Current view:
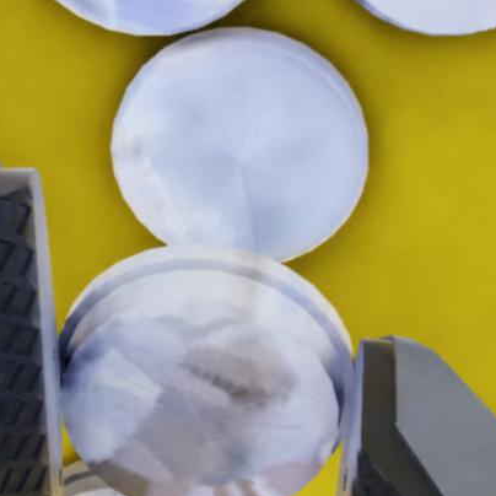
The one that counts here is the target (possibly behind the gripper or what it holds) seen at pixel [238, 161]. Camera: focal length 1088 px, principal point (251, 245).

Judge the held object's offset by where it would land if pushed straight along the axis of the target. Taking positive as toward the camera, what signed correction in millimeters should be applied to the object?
+9.1 mm
